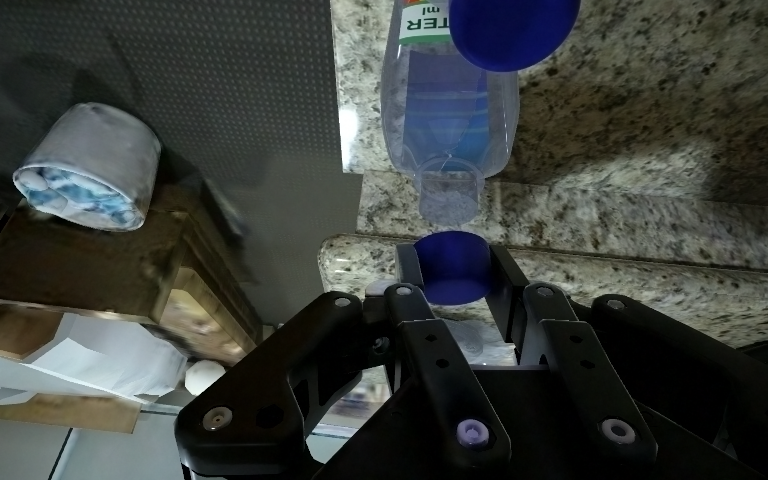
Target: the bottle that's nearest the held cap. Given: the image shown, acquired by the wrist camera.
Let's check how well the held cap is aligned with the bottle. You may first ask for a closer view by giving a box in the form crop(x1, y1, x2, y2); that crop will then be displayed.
crop(360, 160, 530, 330)
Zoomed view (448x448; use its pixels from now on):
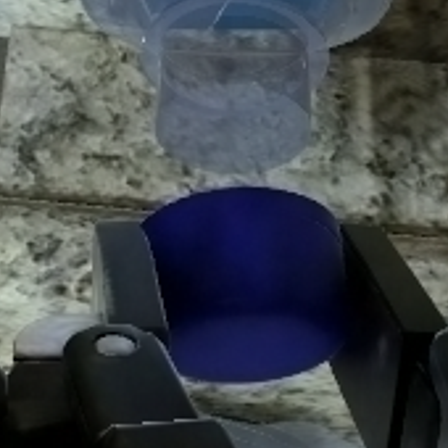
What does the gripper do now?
Swing the held cap's back end 5° left, pivoting on its leading end. Shift the held cap 1 mm left and 2 mm farther from the camera. Then push it straight on.
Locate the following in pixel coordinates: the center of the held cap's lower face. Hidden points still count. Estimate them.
(234, 238)
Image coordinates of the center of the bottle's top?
(232, 131)
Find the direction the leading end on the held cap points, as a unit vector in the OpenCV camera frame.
[0.00, -0.85, 0.52]
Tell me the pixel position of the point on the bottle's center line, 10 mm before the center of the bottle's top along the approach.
(231, 184)
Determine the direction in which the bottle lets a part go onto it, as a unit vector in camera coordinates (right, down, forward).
[0.09, -0.86, 0.50]
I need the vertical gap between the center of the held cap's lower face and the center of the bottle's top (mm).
21
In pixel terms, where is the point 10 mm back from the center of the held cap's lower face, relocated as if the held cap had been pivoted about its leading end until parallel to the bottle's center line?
(234, 298)
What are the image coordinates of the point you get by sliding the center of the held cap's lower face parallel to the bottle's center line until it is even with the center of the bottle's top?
(236, 123)
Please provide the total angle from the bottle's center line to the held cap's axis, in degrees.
5
